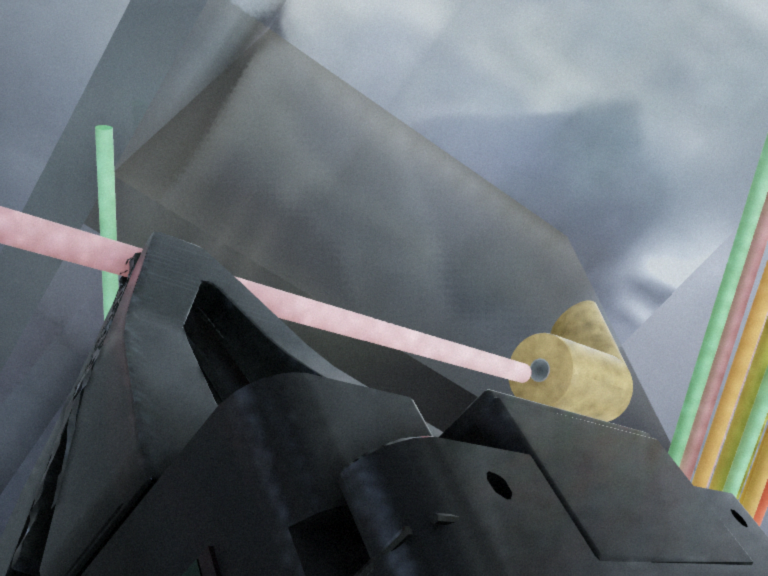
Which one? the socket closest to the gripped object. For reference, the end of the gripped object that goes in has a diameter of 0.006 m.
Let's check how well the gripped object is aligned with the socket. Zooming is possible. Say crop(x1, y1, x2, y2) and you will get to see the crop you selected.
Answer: crop(430, 310, 550, 430)
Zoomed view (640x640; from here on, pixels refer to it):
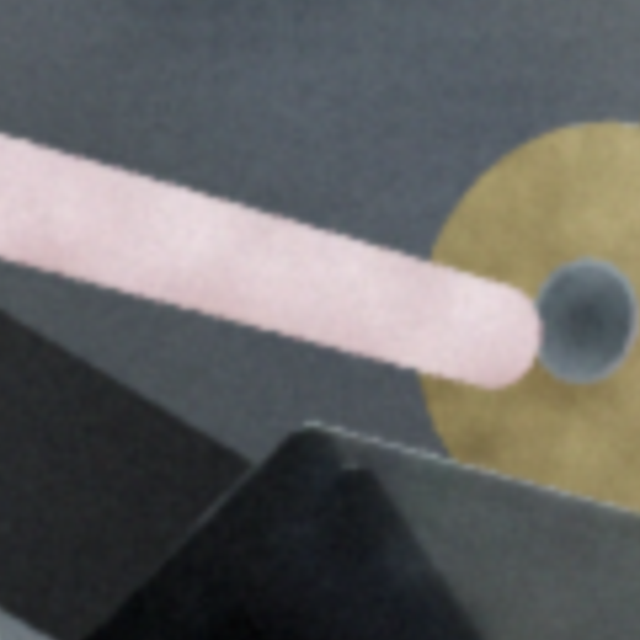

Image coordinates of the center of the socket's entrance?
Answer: (583, 321)

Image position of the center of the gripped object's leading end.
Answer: (495, 336)

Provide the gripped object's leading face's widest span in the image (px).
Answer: 104 px

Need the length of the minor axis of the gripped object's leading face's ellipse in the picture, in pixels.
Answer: 86 px

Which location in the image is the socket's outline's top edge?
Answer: (598, 266)

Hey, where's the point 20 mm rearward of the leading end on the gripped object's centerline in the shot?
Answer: (287, 277)

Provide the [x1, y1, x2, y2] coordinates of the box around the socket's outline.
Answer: [536, 265, 632, 376]

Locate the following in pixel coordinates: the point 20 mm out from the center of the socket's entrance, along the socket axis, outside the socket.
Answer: (388, 264)

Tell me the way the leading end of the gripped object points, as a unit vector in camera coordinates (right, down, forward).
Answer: [0.68, 0.24, 0.69]

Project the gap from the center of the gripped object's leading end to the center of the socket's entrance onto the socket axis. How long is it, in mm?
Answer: 10.6 mm

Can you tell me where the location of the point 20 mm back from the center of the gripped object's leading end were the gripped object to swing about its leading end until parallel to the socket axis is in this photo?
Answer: (287, 279)

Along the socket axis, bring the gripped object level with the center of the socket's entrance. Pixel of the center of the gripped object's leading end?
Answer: (596, 364)

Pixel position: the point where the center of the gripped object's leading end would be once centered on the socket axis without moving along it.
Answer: (483, 292)

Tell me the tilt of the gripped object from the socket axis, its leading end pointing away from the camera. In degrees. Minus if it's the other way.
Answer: 0

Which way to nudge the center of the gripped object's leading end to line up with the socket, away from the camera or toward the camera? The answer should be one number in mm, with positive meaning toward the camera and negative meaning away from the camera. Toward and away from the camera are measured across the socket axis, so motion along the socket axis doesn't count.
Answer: -1.6

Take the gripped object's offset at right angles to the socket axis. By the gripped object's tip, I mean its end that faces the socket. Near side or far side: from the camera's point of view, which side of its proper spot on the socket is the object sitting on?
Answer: Near side

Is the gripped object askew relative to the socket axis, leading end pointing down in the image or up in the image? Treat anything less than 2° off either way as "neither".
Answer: neither
